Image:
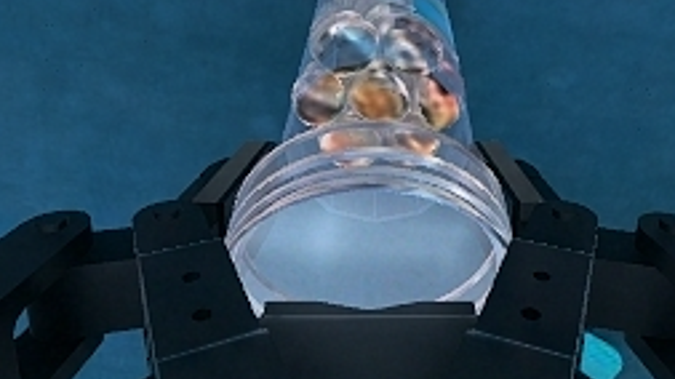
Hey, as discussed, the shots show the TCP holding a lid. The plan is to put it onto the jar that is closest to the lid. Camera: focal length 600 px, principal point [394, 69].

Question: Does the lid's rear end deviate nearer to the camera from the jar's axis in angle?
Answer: No
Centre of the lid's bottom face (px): [371, 228]
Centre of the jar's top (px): [378, 143]
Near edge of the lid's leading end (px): [368, 117]
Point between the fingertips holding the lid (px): [372, 178]
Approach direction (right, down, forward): [-0.04, -0.37, 0.93]
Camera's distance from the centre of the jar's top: 15.5 cm
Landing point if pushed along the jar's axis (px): [370, 145]
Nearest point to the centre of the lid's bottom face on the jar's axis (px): [381, 225]
